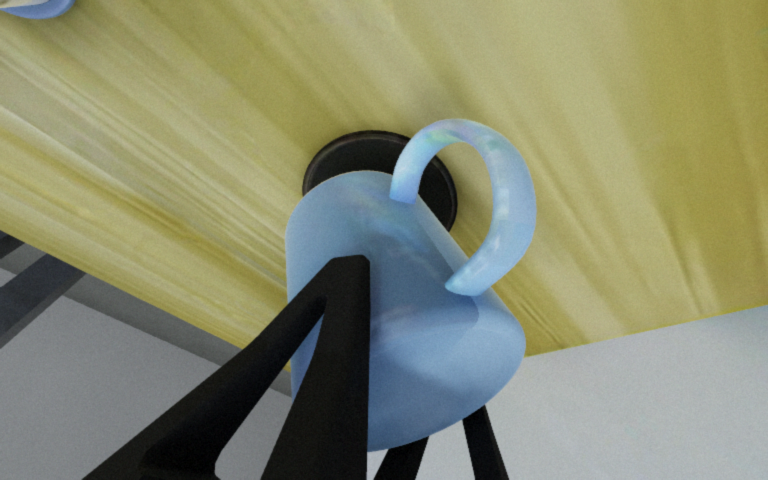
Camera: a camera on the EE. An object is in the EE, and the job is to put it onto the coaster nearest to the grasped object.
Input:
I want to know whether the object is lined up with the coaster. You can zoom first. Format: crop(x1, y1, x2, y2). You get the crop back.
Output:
crop(120, 0, 580, 460)
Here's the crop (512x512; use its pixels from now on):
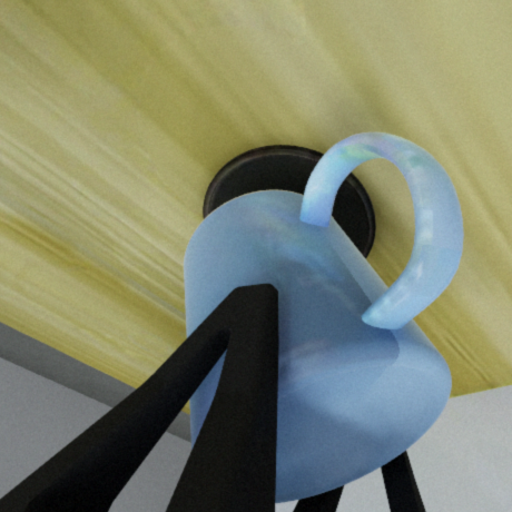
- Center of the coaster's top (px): (287, 232)
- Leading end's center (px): (267, 263)
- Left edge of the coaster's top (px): (201, 209)
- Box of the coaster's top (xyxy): [202, 149, 375, 291]
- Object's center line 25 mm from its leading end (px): (279, 295)
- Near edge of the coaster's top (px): (309, 151)
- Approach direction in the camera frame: [0.13, -0.68, 0.72]
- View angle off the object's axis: 37.5°
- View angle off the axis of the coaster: 38.1°
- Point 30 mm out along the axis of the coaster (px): (279, 264)
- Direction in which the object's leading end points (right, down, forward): [-0.28, -0.58, 0.77]
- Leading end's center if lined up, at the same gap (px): (274, 283)
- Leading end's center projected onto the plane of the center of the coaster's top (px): (281, 213)
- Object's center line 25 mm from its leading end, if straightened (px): (256, 300)
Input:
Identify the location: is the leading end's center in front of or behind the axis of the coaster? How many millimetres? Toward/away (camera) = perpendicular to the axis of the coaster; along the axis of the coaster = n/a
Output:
In front, 13 mm
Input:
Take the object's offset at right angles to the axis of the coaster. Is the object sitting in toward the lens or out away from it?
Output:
in
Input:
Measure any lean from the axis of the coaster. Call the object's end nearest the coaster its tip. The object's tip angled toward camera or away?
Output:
away
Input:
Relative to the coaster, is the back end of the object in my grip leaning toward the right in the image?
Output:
Yes
